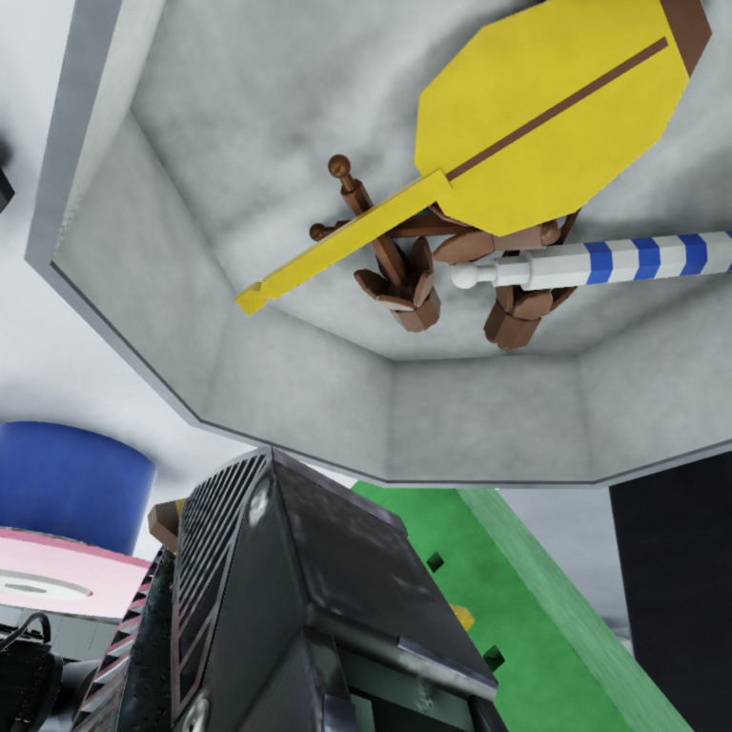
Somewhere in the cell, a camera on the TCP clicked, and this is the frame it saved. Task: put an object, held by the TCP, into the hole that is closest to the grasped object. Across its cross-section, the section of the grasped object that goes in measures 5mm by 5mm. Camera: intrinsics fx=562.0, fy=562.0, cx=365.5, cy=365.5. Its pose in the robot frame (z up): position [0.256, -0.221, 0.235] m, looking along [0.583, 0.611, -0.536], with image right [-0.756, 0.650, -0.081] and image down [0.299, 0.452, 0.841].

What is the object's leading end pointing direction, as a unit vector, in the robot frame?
[-0.12, 0.99, 0.04]

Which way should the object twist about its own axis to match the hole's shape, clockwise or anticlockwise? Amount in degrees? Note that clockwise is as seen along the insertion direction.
Clockwise, 8°

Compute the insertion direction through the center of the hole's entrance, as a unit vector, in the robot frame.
[0.00, 1.00, 0.00]

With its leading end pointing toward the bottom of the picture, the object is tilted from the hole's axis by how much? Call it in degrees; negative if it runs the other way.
0

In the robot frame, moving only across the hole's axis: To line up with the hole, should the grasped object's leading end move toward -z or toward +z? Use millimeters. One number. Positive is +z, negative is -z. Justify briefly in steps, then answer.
Move toward the bottom of the picture ≈ 7.8 mm, along [0.24, 0.00, 0.97]
Move further from the camera ≈ -1.7 mm, along [0.97, 0.00, -0.24]
z: 7.8 × 0.97 + -1.7 × -0.24 = 8.0 mm
So: +8.0

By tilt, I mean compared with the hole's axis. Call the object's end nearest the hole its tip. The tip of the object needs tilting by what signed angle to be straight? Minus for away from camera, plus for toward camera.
-7°

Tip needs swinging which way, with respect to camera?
Away from the camera.

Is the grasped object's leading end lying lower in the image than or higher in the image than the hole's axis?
Higher

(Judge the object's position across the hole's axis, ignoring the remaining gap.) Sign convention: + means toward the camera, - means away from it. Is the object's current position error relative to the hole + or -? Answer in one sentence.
The error is -.

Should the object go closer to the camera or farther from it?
Closer

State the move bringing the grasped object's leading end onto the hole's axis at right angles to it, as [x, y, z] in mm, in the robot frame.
[0.3, 0.0, 8.0]
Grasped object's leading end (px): [466, 620]
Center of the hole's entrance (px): [493, 658]
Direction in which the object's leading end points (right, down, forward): [0.73, 0.44, 0.52]
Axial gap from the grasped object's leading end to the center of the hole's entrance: 15.4 mm
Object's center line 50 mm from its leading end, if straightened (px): [353, 584]
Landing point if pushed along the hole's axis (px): [493, 629]
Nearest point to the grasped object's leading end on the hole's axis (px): [466, 651]
